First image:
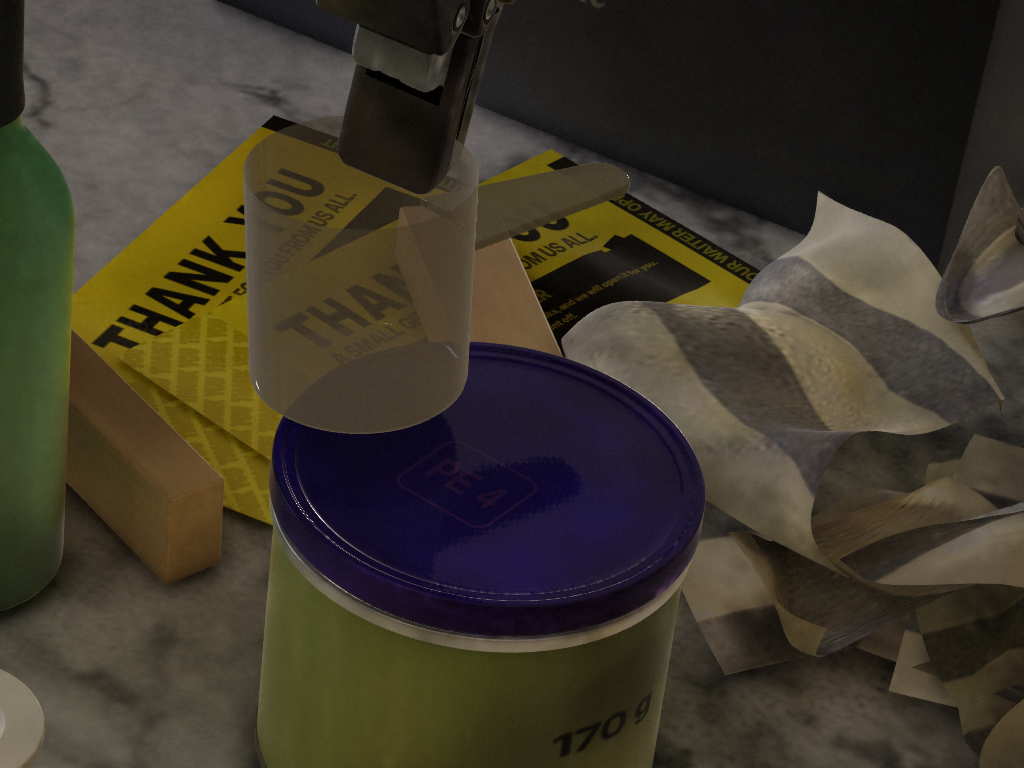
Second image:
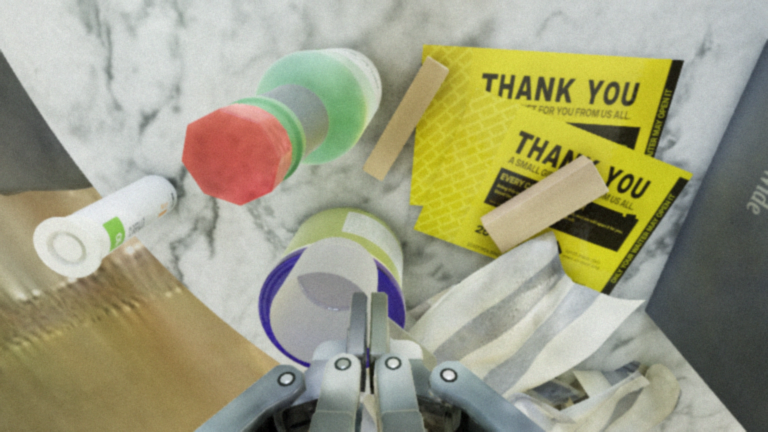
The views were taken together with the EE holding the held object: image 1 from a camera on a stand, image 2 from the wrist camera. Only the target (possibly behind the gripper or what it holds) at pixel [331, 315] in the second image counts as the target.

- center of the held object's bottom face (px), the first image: (358, 379)
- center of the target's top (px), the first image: (489, 469)
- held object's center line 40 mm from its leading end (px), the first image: (360, 205)
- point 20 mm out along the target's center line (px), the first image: (500, 387)
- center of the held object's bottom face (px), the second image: (337, 273)
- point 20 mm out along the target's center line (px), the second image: (325, 337)
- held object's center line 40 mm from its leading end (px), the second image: (325, 311)
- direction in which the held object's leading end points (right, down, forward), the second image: [0.03, -0.29, 0.96]
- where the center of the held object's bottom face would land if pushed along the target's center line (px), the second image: (339, 267)
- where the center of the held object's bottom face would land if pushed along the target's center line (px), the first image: (355, 405)
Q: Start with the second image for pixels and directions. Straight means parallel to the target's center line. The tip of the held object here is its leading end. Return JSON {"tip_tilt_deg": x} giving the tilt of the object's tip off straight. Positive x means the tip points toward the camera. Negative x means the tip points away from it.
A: {"tip_tilt_deg": -5}
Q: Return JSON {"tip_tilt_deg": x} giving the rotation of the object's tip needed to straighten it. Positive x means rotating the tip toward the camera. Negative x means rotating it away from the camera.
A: {"tip_tilt_deg": 5}
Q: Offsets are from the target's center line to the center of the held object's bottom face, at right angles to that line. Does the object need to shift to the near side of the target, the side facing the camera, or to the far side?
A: far
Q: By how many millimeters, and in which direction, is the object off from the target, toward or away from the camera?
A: 32 mm toward the camera
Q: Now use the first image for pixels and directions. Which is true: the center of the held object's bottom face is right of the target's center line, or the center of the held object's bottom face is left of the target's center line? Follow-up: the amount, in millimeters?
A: left, 28 mm
